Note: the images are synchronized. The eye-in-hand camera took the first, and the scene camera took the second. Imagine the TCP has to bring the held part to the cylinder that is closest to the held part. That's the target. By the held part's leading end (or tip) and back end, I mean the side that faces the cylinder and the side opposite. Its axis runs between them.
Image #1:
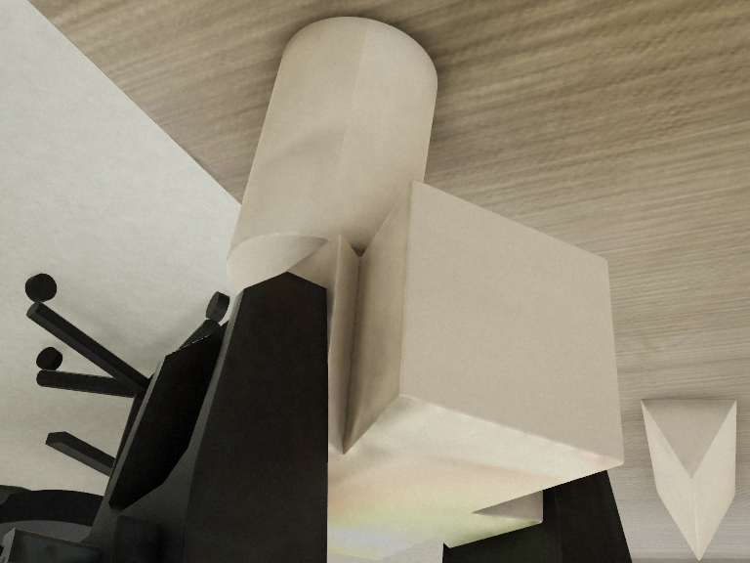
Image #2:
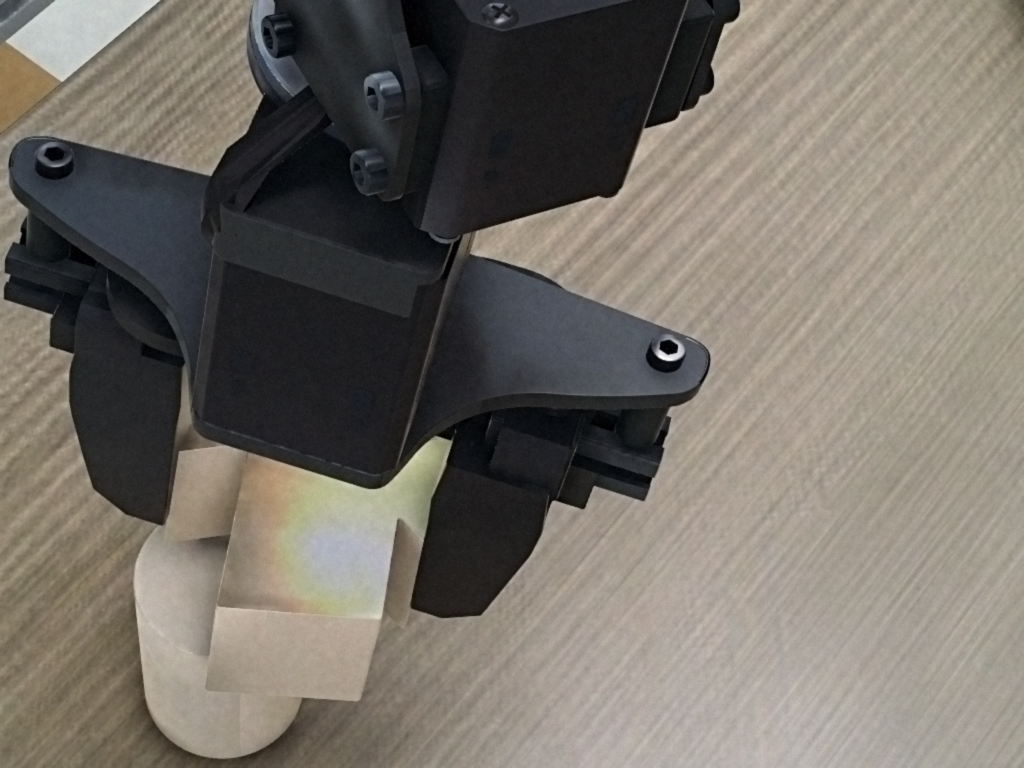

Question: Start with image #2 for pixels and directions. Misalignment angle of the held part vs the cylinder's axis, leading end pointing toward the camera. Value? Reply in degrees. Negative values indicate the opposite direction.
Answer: 2
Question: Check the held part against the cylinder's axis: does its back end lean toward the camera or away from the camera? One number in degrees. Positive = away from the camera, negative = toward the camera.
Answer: 2
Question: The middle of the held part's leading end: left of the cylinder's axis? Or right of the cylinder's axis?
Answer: Right
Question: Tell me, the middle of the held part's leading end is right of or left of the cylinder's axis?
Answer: Right
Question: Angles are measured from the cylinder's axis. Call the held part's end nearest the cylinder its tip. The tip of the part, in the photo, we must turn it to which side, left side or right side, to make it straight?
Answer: right
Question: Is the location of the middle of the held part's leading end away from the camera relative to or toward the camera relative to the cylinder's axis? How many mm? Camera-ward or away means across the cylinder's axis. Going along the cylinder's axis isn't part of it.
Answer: Away, 6 mm
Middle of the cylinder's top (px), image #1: (315, 286)
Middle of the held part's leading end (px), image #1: (403, 316)
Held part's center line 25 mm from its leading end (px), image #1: (394, 470)
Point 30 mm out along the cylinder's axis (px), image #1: (277, 464)
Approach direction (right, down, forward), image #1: [0.15, -0.85, 0.51]
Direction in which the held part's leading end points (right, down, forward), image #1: [0.06, -0.85, 0.53]
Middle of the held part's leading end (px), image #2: (303, 536)
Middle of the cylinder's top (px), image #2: (221, 576)
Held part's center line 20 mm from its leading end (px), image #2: (314, 476)
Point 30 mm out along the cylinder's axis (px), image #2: (219, 494)
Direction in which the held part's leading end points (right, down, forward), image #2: [-0.17, 0.54, 0.82]
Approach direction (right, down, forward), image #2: [-0.10, 0.51, 0.86]
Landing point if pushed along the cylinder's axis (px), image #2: (302, 546)
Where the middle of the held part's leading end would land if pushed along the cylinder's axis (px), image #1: (406, 296)
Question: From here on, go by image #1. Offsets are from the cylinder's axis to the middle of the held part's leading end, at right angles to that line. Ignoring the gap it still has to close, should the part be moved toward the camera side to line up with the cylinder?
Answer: No
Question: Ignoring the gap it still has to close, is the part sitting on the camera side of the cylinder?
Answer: Yes
